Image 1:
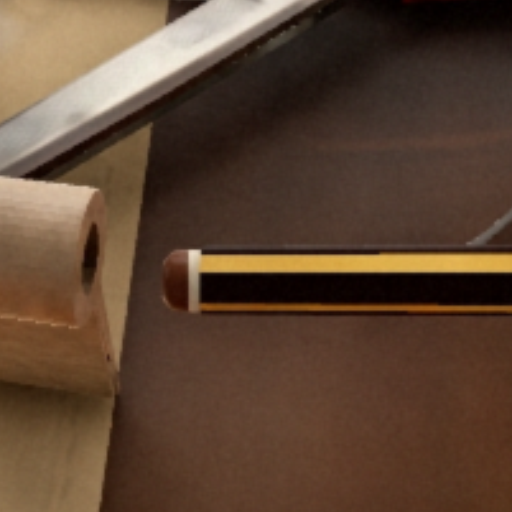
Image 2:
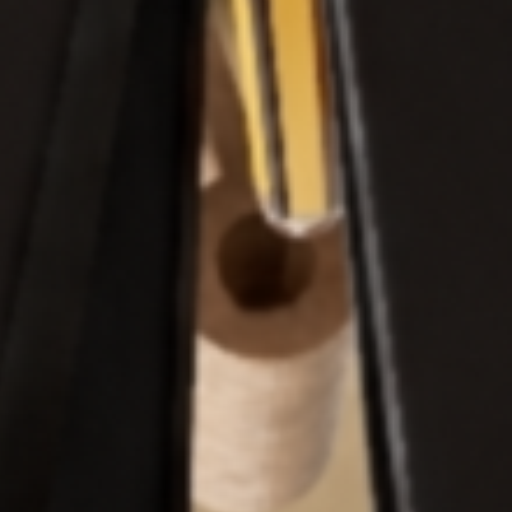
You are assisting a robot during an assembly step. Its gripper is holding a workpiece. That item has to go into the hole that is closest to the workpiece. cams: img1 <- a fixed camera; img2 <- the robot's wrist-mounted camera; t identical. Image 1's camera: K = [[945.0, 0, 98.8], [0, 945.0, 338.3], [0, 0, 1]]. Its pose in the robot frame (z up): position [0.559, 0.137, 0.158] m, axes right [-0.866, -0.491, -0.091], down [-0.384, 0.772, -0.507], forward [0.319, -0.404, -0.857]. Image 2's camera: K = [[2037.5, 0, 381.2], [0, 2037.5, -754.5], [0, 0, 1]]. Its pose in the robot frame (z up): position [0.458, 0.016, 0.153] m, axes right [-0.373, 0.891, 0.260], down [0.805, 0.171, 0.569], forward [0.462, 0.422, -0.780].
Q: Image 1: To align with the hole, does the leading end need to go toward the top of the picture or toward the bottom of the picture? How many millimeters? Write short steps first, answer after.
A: Leading end at (163, 280), hole at (90, 259)
Gap along the axis ≈ 8.6 mm
Pushed straight in, it lands at (85, 270)
Its miss has a component of 11.5 px toward the bottom of the picture
Scale that way ≈ 9.11 px/mm
Offset = 11.5 / 9.11 = 1.3 mm
So: Up, 1.3 mm
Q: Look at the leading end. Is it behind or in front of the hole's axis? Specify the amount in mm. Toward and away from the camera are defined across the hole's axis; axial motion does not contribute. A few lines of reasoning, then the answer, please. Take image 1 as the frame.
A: Image 1: leading end at (163, 280), hole at (90, 259)
Image 2: leading end at (303, 201), hole at (266, 259)
Let g be the gap along the axis, d the offset away from image 1's camera, and s the offset downward in image 1
s ≈ 1.3 mm
In image 1 it looks 8.1 mm out along the axis: 0.98 g + 0.21 d = 8.1
In image 2 it looks 2.2 mm across the axis (right is positive): -0.8 d + 0.6 s = 2.2
Solving: g = 8.6 mm, d = -1.8 mm
So: In front, 1.8 mm
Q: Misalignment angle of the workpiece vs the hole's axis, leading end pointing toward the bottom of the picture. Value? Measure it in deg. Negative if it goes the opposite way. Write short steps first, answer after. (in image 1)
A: Leading end at (163, 280)
30 mm back along its center line: (455, 281)
If it were straight, that would be at (454, 320)
The difference has a component of 38.8 px toward the top of the picture
At about 9.84 px/mm, that's 38.8 / 9.84 = 3.9 mm
Its back end leans asin(3.9 / 30) = 7° that way, so its leading end points toward the bottom of the picture
So: 7
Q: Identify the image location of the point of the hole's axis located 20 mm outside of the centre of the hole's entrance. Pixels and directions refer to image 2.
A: (285, 108)
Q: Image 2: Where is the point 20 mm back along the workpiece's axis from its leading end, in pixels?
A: (291, 58)
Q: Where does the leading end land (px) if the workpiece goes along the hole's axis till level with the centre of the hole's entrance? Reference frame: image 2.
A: (294, 263)
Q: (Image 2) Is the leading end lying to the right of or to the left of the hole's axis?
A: Right
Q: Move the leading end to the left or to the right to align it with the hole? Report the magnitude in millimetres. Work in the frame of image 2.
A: Left, 2.2 mm
